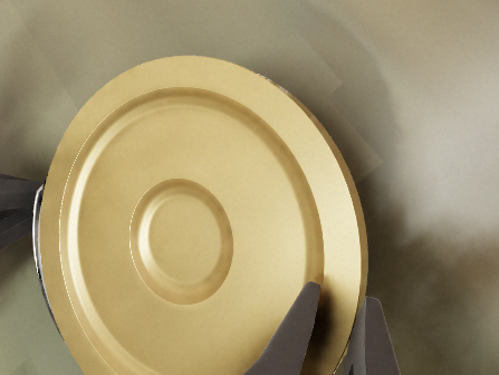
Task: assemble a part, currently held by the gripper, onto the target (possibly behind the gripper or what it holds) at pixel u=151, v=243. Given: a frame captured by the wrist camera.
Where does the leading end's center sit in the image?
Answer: (188, 238)
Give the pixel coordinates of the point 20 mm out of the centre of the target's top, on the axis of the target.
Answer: (115, 252)
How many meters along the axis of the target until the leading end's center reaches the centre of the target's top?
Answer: 0.008 m
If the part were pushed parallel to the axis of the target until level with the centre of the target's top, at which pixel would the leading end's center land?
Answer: (201, 234)
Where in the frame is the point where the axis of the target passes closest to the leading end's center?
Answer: (137, 247)
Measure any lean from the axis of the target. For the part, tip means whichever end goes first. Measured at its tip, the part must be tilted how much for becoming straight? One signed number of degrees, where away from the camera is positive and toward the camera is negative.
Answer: +3.5°
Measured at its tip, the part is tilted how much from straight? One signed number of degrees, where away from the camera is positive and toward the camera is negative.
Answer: -3.5°
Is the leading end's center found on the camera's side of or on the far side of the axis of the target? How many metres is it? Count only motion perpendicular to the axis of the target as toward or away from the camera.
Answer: camera's side, 0.019 m
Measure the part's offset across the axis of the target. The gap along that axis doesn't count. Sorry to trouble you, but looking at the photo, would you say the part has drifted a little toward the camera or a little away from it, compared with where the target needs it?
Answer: toward
